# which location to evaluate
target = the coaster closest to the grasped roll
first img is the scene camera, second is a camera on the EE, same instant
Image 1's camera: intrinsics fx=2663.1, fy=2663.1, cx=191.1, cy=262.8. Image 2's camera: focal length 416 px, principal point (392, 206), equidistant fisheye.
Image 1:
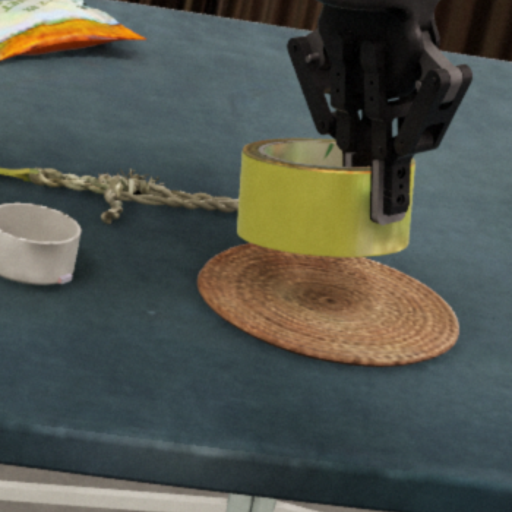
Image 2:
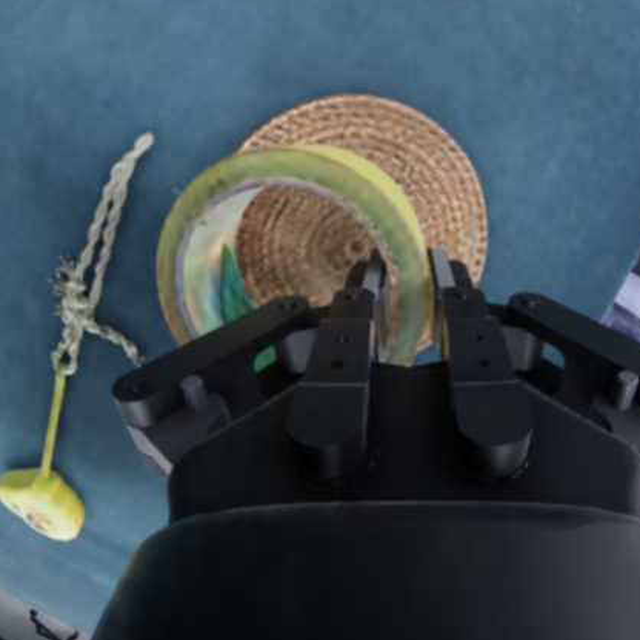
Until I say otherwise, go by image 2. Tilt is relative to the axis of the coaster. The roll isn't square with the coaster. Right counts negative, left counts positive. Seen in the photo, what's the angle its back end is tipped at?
12.8°
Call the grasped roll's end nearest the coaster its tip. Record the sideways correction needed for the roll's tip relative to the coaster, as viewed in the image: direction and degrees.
Left, 12.8°
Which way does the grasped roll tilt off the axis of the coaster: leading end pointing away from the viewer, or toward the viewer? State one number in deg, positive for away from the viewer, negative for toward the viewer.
2.3
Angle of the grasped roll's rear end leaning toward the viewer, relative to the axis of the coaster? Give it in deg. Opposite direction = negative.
2.3
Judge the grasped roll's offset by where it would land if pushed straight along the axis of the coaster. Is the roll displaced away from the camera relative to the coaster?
No
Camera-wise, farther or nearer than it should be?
Nearer
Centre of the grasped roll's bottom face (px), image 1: (322, 237)
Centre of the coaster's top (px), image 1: (328, 298)
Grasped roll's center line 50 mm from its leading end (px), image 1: (328, 154)
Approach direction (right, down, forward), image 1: [-0.19, 0.90, 0.40]
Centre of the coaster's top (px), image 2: (350, 245)
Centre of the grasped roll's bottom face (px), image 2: (312, 257)
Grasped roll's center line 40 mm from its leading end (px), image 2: (288, 289)
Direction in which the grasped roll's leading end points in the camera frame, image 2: [0.04, -0.17, 0.99]
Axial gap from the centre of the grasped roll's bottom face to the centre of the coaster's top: 29.6 mm
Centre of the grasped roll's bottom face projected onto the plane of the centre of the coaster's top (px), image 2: (312, 241)
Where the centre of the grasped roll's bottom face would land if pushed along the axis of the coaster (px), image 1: (312, 283)
